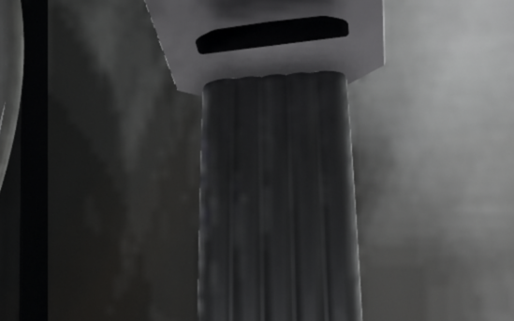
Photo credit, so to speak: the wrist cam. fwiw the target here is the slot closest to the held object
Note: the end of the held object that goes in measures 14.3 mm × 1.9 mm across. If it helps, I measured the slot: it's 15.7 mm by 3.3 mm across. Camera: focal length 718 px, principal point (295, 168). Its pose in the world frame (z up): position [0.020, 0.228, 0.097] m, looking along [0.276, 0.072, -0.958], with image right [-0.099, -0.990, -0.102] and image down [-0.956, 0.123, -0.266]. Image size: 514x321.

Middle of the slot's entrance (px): (271, 33)
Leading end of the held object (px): (274, 75)
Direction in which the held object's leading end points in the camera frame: [-0.03, -0.86, 0.50]
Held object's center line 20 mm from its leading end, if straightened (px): (283, 250)
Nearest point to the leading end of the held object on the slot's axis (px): (273, 64)
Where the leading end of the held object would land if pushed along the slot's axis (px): (272, 44)

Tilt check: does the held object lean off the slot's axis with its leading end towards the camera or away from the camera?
Towards

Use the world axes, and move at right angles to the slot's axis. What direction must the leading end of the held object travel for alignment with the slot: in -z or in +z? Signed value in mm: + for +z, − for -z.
1

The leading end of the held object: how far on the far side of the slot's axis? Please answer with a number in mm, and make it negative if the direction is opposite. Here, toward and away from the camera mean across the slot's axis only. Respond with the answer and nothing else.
2

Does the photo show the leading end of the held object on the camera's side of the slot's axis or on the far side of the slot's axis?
Far side

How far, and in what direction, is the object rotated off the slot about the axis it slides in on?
2 degrees clockwise

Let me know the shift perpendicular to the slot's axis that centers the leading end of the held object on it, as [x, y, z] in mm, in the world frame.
[0.5, -0.1, 1.4]

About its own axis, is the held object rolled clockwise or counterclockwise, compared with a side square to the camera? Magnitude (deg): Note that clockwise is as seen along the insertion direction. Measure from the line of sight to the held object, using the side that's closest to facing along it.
Counterclockwise, 5°

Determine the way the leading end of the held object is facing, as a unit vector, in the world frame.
[0.97, -0.04, -0.25]

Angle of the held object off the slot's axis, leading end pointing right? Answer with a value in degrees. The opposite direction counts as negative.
1

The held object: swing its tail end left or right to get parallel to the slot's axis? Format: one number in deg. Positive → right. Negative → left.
1

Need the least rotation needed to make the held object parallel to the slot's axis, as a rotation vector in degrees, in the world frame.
[1, 6, 2]

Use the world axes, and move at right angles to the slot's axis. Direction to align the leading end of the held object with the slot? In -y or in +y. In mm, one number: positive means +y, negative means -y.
0
